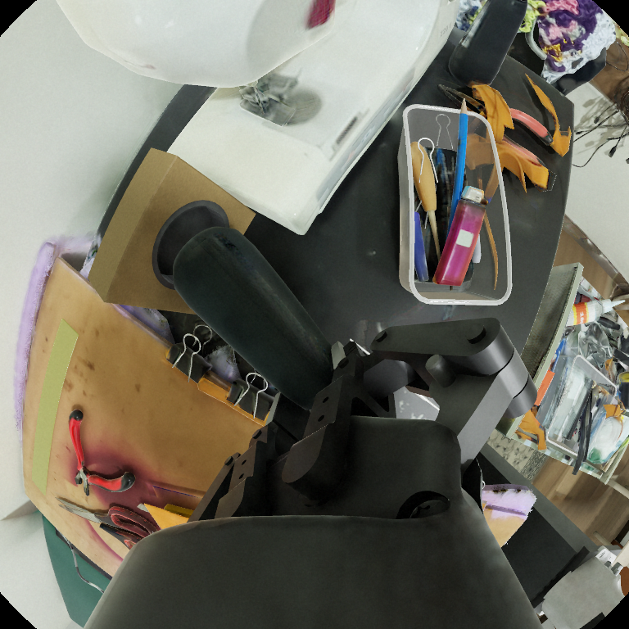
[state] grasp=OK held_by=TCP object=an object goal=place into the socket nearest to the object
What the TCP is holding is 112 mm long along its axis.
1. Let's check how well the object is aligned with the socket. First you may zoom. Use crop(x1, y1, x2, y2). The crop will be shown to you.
crop(60, 140, 380, 460)
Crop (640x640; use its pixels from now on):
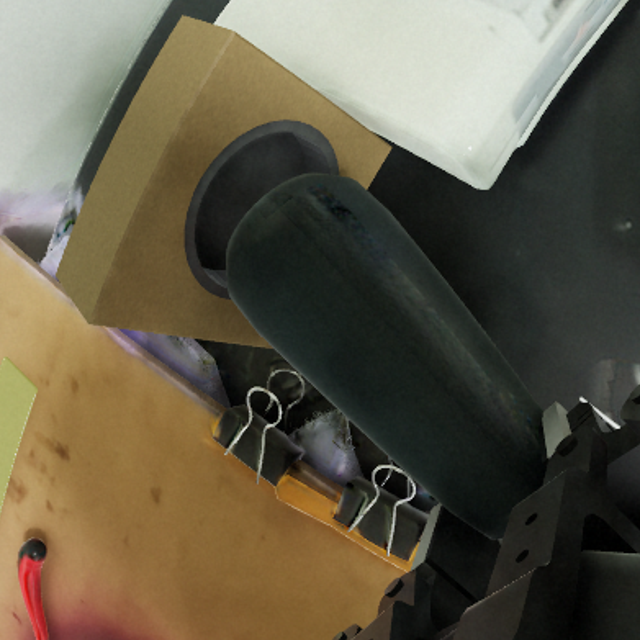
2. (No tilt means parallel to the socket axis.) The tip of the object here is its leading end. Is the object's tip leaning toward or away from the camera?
It's leaning toward the camera.
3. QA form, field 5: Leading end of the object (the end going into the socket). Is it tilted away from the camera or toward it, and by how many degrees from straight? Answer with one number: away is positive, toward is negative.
-16.0°
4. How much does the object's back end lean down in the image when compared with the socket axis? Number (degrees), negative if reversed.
12.8
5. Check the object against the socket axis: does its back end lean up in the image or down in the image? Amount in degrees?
down, 12.8°
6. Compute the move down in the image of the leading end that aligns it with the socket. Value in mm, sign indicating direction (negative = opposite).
-0.4
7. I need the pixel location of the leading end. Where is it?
[279, 223]
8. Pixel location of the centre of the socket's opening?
[267, 213]
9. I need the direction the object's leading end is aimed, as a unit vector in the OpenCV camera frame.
[-0.69, -0.72, 0.05]
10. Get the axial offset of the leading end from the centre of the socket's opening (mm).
6.9 mm
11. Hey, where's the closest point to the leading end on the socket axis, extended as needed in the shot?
[280, 222]
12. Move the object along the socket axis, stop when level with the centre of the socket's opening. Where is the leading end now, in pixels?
[266, 214]
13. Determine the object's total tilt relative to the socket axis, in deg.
20.4°
